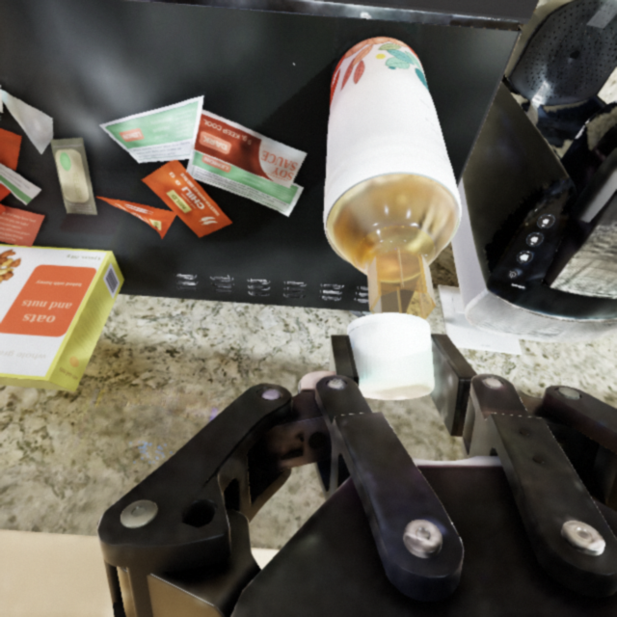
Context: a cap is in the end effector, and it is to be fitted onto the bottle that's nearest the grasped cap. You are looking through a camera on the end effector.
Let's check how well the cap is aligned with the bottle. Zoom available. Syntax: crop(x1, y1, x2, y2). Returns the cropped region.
crop(240, 220, 450, 430)
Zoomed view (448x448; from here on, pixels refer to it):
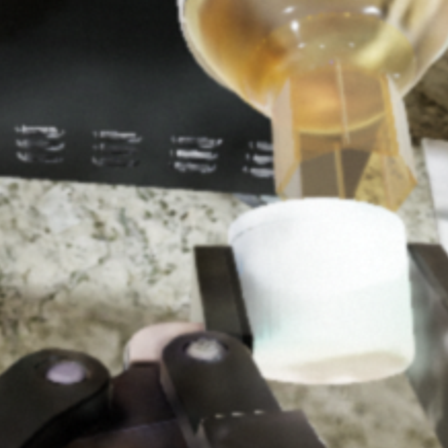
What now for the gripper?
Swing the cap's tail end 3.7° to the right and 12.7° toward the viewer, pivoting on its leading end. Shift the cap 6.5 mm to the right and 4.0 mm away from the viewer. Then push it straight on.
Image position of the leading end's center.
[314, 232]
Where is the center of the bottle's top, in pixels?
[345, 188]
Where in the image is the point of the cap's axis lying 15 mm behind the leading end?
[316, 311]
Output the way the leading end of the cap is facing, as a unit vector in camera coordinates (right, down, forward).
[0.05, -0.91, 0.42]
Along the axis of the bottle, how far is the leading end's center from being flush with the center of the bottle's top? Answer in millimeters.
12.4 mm
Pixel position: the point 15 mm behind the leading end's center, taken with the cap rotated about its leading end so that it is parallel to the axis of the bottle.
[321, 302]
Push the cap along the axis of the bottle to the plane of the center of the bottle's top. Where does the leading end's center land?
[309, 179]
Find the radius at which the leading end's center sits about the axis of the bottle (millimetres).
7.7
